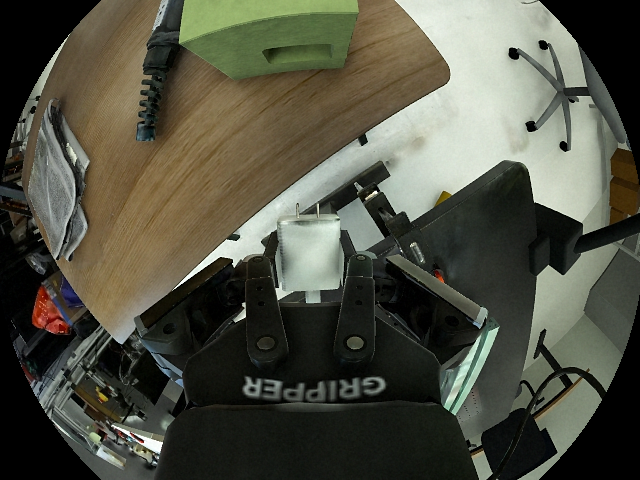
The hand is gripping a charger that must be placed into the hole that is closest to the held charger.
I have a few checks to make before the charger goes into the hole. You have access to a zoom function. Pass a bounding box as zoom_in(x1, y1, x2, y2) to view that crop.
zoom_in(120, 0, 480, 360)
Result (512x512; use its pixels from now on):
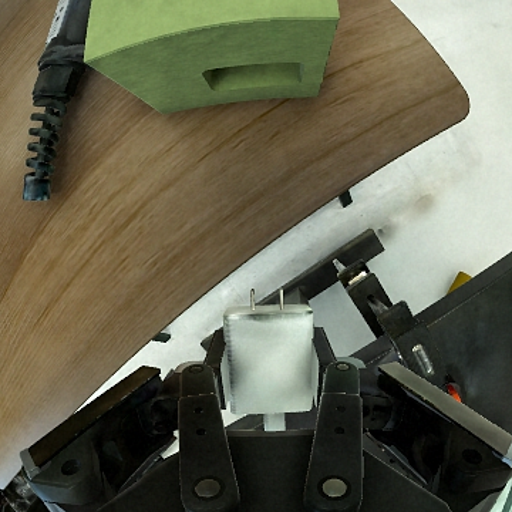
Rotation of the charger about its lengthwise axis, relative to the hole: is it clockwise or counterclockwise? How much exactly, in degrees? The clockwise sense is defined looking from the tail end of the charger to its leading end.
Clockwise, 4 degrees
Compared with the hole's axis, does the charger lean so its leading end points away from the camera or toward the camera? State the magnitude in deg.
Away, 6 degrees
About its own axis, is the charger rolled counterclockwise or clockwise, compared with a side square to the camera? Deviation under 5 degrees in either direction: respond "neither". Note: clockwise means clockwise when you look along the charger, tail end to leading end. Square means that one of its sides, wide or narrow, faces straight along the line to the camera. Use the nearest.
neither
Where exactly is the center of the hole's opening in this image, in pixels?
(254,76)
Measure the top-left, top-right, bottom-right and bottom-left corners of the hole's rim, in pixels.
(199,71), (305,61), (302,84), (213,92)
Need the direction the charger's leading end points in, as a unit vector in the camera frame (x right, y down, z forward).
[-0.03, -0.96, -0.28]
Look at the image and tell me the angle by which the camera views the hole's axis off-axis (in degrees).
65 degrees
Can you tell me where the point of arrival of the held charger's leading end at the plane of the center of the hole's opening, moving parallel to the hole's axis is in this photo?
(254,73)
